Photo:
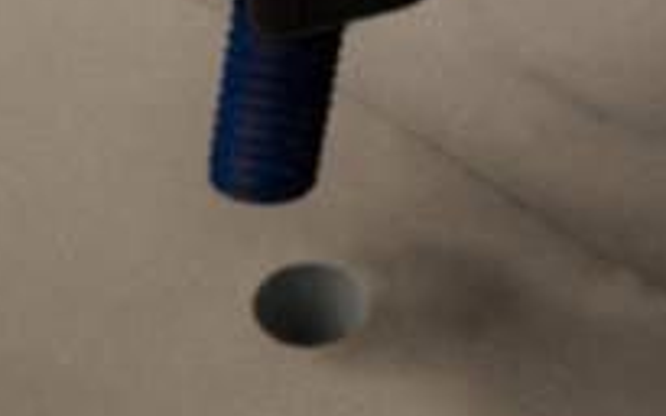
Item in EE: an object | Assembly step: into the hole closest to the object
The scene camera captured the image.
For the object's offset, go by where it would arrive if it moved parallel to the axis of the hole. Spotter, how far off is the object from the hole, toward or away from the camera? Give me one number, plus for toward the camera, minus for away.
+1.0 mm
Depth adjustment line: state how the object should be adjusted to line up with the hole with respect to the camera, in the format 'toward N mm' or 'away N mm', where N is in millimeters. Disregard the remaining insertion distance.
away 1.0 mm
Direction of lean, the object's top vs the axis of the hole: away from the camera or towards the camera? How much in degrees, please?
away, 12°
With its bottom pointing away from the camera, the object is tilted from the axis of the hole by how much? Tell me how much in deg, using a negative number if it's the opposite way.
-12
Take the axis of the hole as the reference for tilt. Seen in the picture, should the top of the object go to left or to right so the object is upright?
left
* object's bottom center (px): (262, 177)
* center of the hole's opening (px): (311, 302)
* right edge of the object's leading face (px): (317, 182)
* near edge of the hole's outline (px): (310, 345)
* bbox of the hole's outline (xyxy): [254, 262, 367, 345]
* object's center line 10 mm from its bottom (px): (281, 61)
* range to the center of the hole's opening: 11.9 cm
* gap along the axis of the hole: 15.2 mm
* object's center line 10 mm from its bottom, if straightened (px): (265, 75)
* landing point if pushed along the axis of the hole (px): (257, 311)
